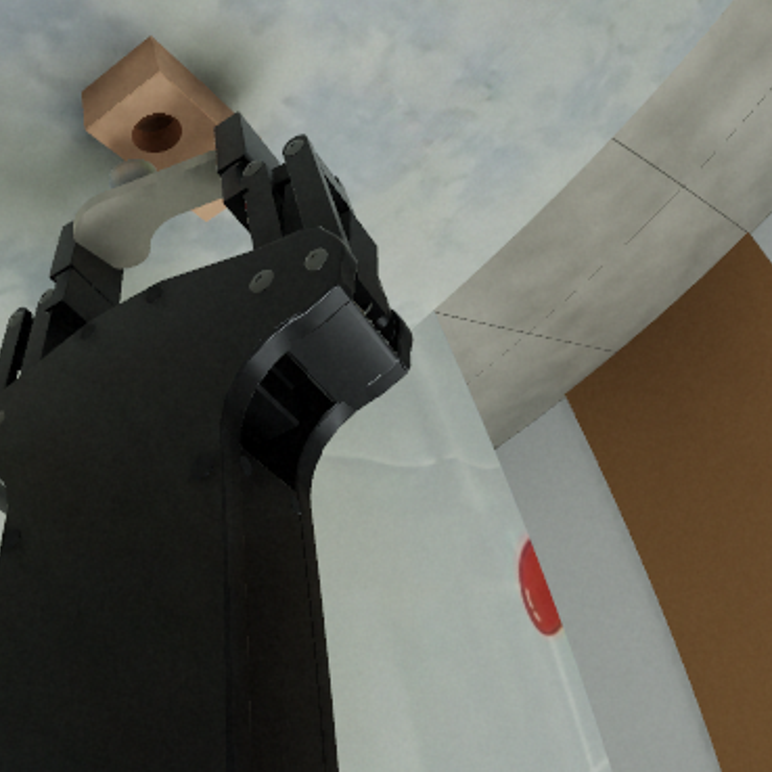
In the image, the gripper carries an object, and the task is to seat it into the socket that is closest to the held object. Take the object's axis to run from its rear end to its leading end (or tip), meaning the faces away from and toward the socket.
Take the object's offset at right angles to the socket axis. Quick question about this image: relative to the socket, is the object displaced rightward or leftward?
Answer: It's displaced leftward.
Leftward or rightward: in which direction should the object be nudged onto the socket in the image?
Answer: Rightward
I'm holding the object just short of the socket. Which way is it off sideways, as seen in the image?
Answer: Left.
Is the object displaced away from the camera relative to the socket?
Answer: No
